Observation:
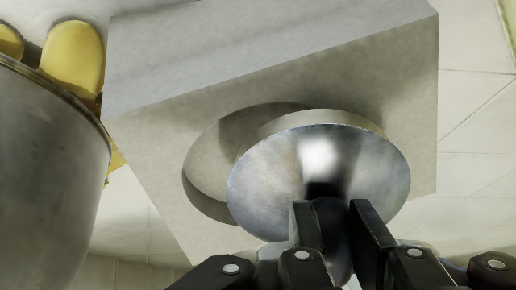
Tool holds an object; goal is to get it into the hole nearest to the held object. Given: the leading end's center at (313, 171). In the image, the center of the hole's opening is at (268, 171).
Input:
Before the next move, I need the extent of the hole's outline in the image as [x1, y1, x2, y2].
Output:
[182, 102, 350, 226]
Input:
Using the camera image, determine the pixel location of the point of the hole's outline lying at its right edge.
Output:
(350, 145)
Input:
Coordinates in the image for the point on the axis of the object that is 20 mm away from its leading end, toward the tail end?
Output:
(319, 208)
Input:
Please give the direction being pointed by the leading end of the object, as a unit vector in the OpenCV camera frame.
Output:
[-0.02, -0.67, 0.74]
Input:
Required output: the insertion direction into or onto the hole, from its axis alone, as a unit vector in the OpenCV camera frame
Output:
[-0.17, -0.66, 0.73]
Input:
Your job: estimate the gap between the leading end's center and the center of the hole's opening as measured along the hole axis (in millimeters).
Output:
16.4
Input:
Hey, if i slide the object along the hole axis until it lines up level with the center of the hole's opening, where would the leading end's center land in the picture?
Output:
(304, 146)
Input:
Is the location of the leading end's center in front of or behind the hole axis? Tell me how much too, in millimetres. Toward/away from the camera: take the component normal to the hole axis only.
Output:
8.4 mm in front
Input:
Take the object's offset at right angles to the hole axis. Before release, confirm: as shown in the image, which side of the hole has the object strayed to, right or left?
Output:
Right
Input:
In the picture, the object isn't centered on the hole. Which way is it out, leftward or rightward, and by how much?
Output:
Rightward, 19.1 mm
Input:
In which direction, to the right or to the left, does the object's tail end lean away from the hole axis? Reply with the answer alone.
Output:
left
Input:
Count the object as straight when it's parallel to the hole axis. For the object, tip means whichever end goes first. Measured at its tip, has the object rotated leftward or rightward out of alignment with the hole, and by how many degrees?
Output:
Rightward, 9°
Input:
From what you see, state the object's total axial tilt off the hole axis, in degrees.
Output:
9
